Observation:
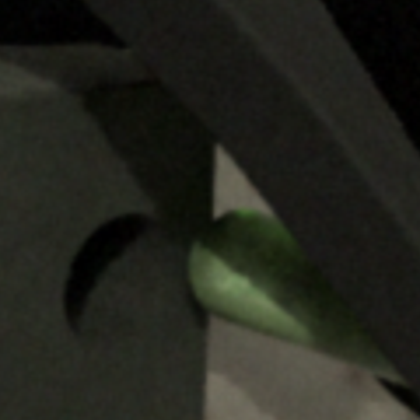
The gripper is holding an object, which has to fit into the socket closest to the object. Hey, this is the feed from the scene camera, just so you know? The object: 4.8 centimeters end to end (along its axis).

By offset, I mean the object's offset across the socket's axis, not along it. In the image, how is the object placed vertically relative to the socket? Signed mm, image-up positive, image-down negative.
+6.5 mm

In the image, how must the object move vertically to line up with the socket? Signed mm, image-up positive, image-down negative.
-6.5 mm

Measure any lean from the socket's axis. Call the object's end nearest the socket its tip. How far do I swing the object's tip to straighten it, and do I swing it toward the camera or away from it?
17°, toward the camera

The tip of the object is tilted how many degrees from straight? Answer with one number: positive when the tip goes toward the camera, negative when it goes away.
-17°

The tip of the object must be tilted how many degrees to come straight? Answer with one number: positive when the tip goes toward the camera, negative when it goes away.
+17°

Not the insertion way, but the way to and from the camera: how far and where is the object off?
9.4 mm too far from the camera
